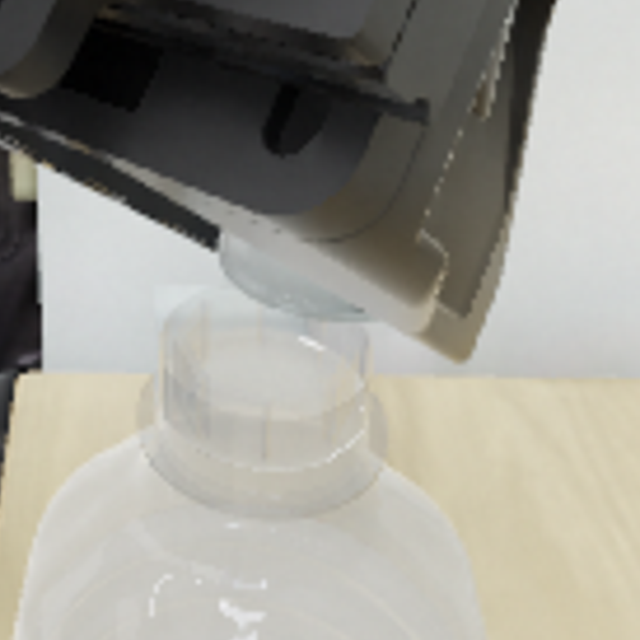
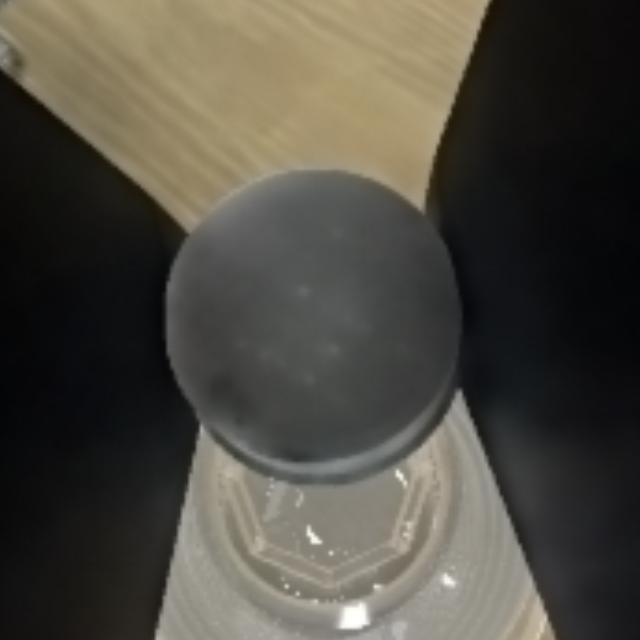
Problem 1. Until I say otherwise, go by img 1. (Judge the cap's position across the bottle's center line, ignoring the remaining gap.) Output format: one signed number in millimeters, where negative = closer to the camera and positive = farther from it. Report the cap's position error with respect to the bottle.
10

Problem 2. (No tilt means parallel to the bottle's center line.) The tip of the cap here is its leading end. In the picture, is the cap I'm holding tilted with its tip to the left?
No

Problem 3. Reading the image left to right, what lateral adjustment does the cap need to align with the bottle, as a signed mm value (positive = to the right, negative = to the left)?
-7 mm

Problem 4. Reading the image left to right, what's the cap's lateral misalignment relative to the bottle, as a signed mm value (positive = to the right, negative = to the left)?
+7 mm

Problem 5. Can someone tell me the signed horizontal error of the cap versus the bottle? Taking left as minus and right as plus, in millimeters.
+7 mm

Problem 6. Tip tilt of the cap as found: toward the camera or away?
As found, the tip is tilted 3° toward the camera.

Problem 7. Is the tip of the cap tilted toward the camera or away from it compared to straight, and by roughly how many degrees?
Toward the camera, 3°
